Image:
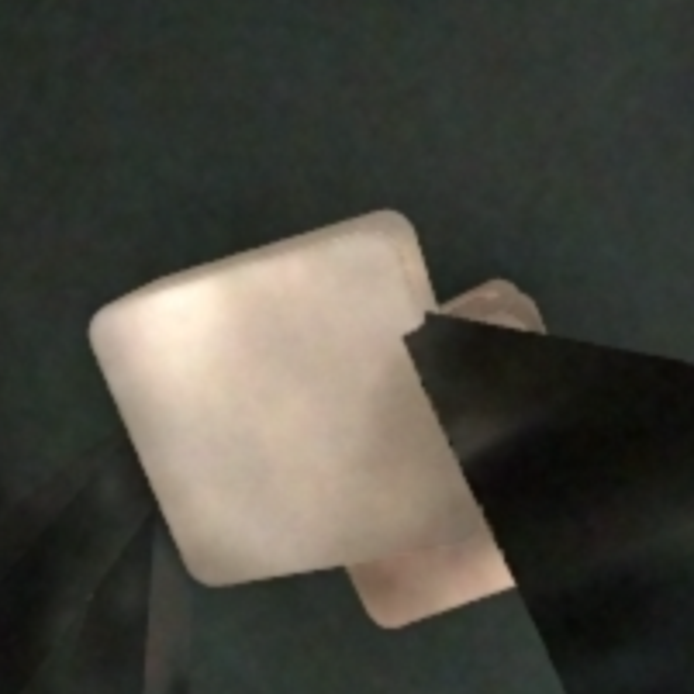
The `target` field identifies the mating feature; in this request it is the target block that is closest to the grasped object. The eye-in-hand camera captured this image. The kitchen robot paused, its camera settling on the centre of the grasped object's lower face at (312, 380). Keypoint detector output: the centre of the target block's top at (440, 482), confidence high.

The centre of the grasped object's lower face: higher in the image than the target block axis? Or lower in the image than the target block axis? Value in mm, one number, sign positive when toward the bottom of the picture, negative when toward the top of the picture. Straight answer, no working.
-16.2
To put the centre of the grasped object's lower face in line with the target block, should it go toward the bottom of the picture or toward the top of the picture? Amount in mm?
Down, 16.2 mm
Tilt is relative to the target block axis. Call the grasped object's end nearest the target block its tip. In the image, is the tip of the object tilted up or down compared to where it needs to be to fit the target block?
up
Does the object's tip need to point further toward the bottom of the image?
Yes
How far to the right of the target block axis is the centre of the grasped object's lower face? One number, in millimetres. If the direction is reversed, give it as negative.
-17.9
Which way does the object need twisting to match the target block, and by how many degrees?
Counterclockwise, 10.6°
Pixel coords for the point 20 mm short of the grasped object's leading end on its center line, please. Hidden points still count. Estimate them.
(286, 425)
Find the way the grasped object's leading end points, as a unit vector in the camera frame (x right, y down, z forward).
[0.16, -0.31, 0.94]
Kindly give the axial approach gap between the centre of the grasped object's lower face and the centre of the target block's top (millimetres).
7.2 mm
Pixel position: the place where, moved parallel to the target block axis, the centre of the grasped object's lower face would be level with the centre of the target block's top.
(326, 369)
